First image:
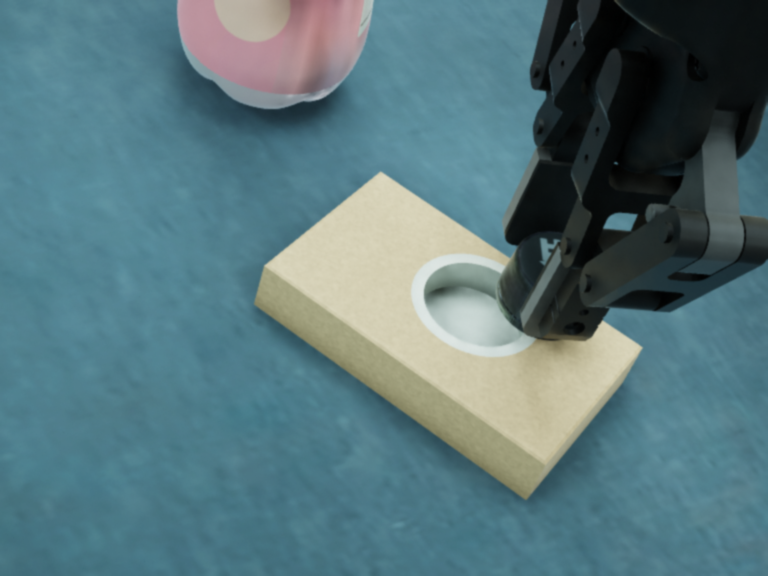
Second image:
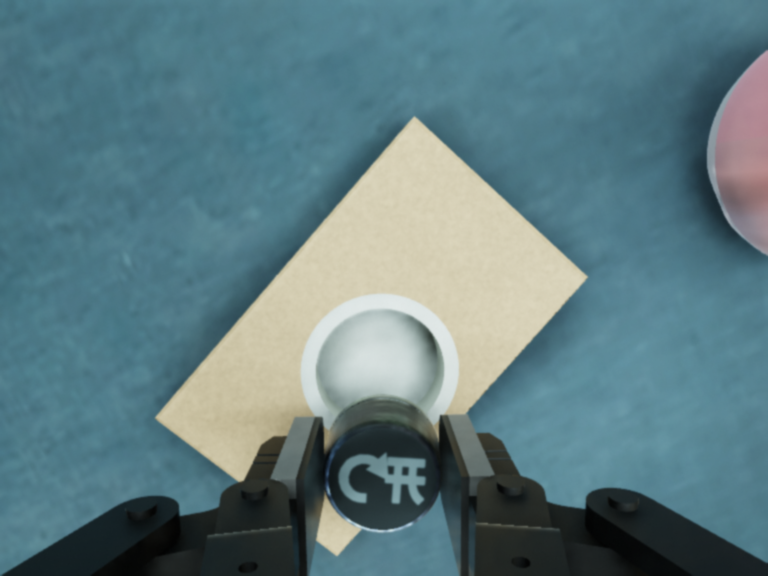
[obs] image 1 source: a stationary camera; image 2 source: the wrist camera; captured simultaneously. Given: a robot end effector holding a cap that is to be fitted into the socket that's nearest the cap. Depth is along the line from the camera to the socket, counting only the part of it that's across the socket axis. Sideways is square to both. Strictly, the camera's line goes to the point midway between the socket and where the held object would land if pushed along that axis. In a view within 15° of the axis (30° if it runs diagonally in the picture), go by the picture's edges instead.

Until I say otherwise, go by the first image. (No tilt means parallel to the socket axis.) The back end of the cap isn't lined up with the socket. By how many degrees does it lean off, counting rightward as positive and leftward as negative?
+2°
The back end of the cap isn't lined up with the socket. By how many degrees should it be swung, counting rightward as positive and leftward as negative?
-2°
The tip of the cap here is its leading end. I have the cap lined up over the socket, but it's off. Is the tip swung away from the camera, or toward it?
Away from the camera.
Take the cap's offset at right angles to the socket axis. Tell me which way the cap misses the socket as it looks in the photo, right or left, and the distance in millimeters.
Right, 18.1 millimeters
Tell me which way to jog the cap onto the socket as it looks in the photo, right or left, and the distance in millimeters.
Left, 18.1 millimeters
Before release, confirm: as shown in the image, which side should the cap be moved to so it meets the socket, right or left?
Left
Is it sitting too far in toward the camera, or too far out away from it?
Too far out away from it
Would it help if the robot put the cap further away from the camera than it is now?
No
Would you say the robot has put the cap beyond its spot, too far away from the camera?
Yes
